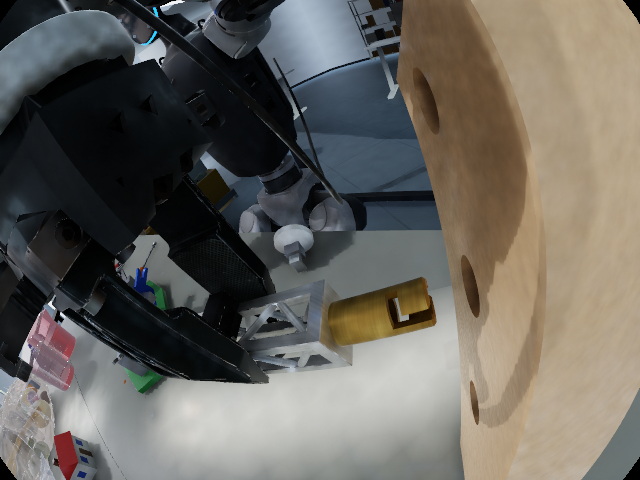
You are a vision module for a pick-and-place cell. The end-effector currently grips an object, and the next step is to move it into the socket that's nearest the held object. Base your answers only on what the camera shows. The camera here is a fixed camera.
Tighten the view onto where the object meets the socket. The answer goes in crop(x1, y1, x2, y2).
crop(160, 110, 500, 450)
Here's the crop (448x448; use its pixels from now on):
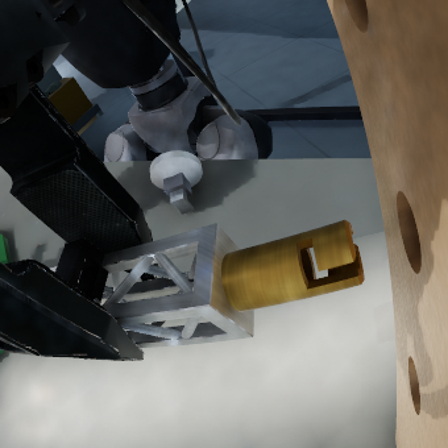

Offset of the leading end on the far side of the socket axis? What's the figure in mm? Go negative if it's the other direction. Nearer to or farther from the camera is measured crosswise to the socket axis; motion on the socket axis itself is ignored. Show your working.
Leading end at x=357, y=250, socket at x=408, y=232
Gap along the axis ≈ 11.9 mm
Pushed straight in, it lands at x=408, y=237
Its miss has a component of 1.5 px further from the camera
Scale that way ≈ 0.89 px/mm
Offset = 1.5 / 0.89 = 1.7 mm
=> 1.7

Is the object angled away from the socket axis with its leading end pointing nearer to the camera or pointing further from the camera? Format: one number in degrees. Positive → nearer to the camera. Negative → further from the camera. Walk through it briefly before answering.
If it were straight, the object would be seen about 87° from end-on
It's seen about 94° from end-on
Its tail end leans 94 - 87 = 7° further from the camera, so its leading end points nearer to the camera
=> 7
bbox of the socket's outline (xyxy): [396, 191, 421, 273]
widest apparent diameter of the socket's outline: 85 px
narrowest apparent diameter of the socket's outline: 17 px
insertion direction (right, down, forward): [0.92, -0.25, -0.30]
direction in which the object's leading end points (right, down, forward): [0.86, -0.32, -0.39]
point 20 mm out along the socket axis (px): x=320, y=254
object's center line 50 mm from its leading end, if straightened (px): x=155, y=287
